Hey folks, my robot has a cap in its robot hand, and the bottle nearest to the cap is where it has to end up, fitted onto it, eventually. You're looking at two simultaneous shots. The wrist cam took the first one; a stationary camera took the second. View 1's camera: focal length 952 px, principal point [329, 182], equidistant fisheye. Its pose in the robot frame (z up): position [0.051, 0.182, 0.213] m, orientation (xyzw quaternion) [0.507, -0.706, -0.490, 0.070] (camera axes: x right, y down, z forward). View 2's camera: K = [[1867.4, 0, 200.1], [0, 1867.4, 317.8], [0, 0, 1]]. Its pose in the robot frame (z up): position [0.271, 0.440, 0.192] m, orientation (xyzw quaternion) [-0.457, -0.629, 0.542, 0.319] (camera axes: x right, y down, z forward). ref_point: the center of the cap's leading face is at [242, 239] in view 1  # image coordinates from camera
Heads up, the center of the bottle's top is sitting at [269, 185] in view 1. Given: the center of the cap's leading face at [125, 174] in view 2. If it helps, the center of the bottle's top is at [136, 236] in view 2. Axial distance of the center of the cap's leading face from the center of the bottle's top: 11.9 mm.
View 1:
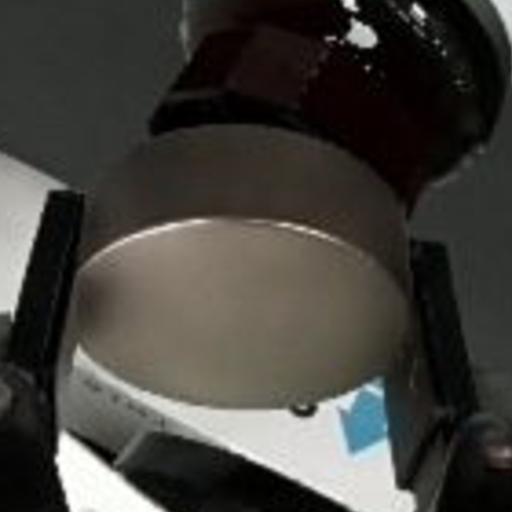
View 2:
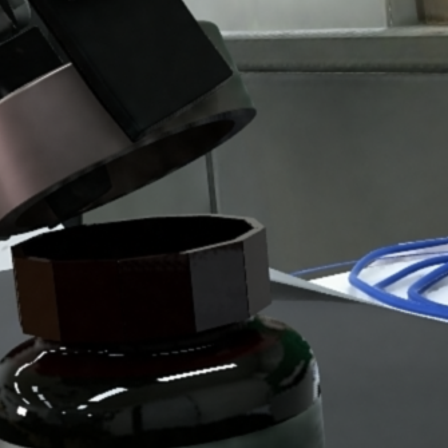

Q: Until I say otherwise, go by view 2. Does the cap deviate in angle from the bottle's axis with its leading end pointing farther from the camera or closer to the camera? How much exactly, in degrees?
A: 16° closer
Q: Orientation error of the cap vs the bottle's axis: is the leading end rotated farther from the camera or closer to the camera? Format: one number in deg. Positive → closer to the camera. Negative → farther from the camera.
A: 16
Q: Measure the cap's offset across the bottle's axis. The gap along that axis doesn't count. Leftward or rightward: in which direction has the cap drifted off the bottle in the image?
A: Leftward
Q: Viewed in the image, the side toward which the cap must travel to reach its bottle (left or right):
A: Right
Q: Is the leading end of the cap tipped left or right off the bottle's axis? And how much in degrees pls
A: 19° right
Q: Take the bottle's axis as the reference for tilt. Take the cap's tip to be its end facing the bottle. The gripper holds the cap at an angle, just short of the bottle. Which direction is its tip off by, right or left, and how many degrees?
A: Right, 19 degrees
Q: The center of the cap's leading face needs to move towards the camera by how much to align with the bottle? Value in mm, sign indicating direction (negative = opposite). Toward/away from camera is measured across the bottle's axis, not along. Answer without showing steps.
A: 0.1
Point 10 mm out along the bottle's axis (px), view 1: [244, 231]
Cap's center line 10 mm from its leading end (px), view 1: [239, 288]
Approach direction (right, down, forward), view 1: [0.40, -0.76, 0.51]
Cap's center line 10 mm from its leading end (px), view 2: [102, 126]
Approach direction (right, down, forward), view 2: [0.09, 0.97, 0.21]
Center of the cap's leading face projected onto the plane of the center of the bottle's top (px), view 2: [131, 236]
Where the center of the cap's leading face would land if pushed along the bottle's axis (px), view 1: [272, 184]
